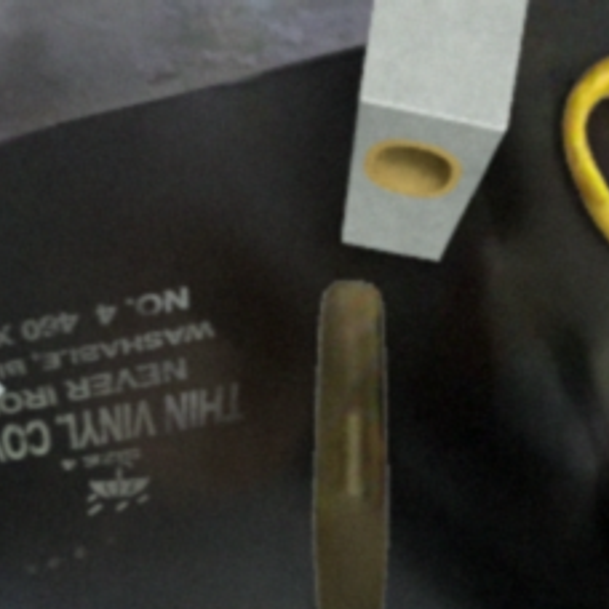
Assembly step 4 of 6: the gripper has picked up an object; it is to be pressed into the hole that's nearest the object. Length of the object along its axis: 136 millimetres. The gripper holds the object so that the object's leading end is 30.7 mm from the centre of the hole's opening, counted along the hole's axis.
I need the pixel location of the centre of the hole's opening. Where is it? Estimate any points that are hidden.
(412, 170)

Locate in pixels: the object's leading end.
(351, 291)

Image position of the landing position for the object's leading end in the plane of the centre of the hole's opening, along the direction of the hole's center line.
(376, 133)

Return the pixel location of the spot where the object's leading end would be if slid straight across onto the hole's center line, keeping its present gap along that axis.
(389, 315)

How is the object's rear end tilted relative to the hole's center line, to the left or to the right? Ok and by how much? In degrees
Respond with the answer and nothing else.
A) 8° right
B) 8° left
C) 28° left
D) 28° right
A

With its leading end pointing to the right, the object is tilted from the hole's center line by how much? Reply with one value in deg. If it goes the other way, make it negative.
-8

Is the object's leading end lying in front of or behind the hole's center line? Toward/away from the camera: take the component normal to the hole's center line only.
in front

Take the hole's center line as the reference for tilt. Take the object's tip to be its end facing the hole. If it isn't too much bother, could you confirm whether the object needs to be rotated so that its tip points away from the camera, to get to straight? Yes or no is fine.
No
